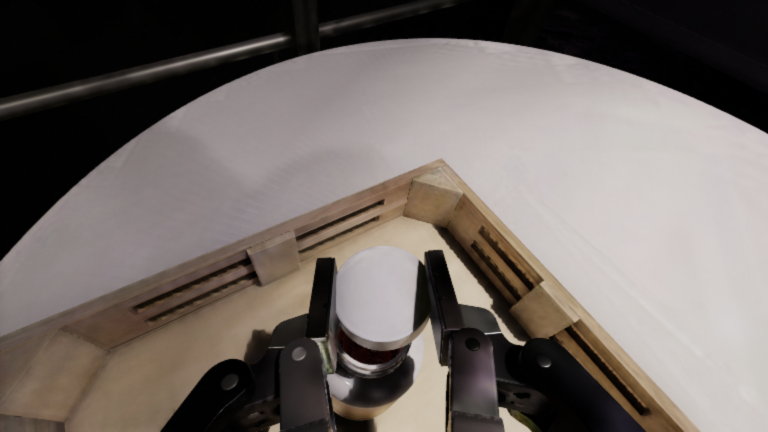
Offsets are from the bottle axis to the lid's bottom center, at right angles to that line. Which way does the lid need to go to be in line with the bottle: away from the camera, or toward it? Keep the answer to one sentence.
It needs to go toward the camera.

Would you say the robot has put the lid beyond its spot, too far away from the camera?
Yes

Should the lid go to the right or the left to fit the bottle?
It should go to the left.

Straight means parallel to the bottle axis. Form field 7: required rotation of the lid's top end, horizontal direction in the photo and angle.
Right, 8°

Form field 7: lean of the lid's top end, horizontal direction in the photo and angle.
Left, 8°

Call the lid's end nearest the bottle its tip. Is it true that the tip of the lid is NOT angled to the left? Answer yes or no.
yes
